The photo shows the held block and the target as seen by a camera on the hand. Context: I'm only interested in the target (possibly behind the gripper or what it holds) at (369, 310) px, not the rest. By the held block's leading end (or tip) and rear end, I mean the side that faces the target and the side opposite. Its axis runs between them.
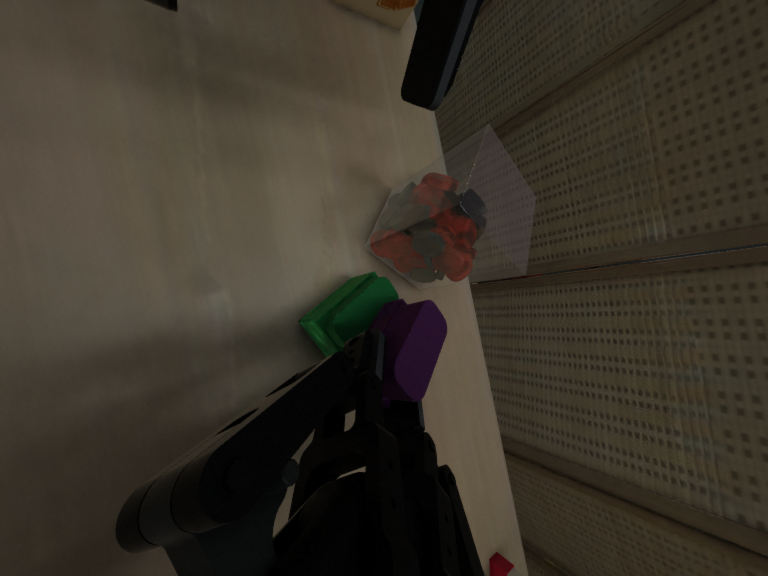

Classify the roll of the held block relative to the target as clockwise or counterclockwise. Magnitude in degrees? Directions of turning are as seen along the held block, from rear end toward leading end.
5° counterclockwise

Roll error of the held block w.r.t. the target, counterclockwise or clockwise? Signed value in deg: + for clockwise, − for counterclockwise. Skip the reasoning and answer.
-5

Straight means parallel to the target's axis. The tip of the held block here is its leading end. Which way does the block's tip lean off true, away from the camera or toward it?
Toward

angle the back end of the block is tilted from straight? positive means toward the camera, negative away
-9°

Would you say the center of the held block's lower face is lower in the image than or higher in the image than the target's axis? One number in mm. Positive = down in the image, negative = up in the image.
+26.2

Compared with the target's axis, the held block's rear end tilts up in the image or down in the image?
Up

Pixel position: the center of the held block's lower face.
(377, 349)

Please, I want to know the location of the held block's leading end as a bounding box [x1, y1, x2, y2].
[337, 302, 406, 406]

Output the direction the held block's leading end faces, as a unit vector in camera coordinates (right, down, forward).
[-0.71, 0.23, 0.67]

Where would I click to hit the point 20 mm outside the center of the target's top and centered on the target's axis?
(386, 309)

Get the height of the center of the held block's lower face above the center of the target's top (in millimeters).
8.1

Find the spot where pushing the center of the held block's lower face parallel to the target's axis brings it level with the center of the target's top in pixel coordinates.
(370, 348)
